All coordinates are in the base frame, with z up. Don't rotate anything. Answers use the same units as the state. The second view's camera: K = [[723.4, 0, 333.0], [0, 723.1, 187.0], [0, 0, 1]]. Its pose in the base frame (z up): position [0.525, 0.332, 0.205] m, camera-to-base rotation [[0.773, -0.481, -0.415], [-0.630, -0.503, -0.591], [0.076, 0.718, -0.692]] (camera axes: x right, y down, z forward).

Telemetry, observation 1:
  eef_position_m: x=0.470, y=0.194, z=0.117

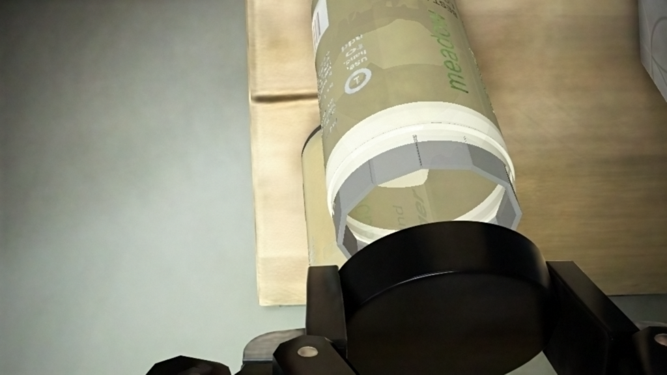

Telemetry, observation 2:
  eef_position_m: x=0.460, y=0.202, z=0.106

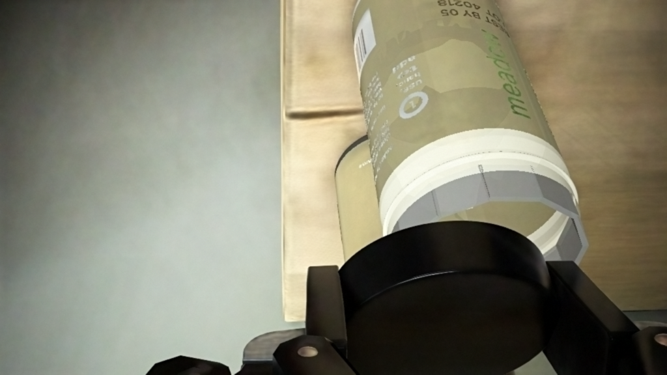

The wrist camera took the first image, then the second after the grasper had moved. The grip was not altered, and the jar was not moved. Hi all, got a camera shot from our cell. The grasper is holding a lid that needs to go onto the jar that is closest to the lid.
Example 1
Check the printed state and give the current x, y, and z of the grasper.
x=0.460, y=0.202, z=0.106

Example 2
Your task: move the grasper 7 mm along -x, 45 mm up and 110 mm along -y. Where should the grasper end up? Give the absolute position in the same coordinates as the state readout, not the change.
x=0.453, y=0.092, z=0.151

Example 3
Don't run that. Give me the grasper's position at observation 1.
x=0.470, y=0.194, z=0.117

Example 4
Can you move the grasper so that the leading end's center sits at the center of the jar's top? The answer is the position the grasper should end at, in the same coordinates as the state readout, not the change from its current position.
x=0.474, y=0.199, z=0.104
